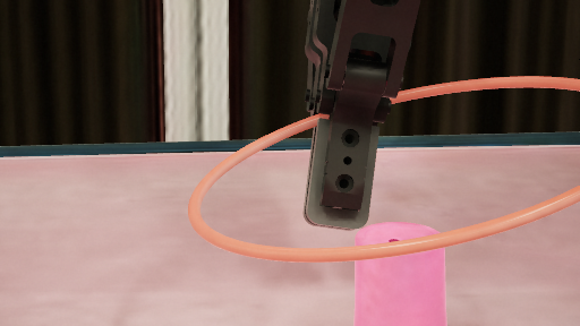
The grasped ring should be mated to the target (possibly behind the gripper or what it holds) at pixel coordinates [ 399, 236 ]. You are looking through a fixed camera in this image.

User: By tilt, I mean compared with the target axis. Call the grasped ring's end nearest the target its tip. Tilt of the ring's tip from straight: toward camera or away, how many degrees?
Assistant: Away, 3°
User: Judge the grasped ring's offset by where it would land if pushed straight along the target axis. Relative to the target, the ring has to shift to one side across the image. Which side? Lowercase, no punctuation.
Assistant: left
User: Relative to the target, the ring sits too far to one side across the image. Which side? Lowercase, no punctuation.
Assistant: right
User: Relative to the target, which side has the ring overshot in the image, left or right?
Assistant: Right
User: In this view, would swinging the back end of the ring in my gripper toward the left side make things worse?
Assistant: Yes
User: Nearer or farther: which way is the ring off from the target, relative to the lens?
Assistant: Farther
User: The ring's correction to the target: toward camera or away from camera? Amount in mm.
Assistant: Toward camera, 9.8 mm.
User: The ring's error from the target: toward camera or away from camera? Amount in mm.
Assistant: Away from camera, 9.8 mm.
